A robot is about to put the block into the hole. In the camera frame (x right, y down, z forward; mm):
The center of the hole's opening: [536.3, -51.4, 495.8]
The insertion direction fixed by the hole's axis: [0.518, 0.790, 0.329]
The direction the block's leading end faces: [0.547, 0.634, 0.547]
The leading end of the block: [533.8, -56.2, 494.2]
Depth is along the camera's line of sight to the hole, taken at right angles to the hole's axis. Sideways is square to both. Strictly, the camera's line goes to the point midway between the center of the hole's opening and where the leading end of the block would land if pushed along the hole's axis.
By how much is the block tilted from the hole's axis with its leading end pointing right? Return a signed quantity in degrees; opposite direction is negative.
-7
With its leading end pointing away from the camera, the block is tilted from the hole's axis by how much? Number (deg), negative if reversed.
14
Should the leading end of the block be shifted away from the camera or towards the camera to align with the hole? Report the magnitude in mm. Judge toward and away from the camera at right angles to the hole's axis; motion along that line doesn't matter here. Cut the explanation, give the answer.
0.5 mm towards
